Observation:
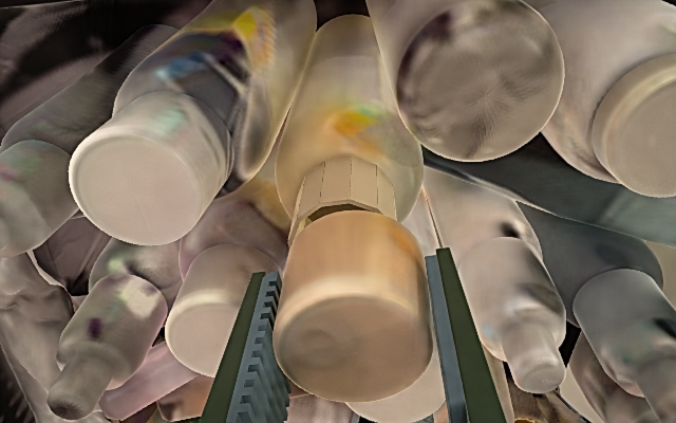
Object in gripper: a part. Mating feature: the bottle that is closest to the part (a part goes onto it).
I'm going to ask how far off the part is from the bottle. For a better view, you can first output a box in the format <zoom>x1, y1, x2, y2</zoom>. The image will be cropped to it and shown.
<zoom>230, 120, 480, 370</zoom>
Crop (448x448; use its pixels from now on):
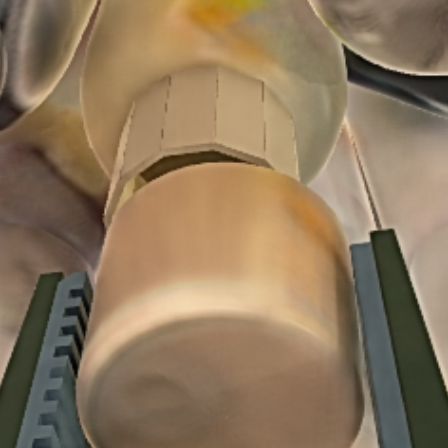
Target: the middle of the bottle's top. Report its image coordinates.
[203, 229]
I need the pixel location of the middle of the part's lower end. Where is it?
[226, 264]
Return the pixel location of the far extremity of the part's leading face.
[221, 356]
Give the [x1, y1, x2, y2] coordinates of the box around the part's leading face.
[103, 160, 350, 356]
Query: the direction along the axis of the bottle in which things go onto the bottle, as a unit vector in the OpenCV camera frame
[0.04, -0.52, 0.85]
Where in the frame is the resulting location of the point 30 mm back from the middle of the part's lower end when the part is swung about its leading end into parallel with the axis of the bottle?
[222, 401]
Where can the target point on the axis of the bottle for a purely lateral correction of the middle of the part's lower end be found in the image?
[201, 263]
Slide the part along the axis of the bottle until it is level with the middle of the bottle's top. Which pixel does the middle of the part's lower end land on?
[227, 231]
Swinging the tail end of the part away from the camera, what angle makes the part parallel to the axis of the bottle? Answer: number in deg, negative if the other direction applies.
0
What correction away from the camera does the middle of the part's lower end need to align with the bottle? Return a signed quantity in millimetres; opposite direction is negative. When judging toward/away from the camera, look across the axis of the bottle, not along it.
-0.1
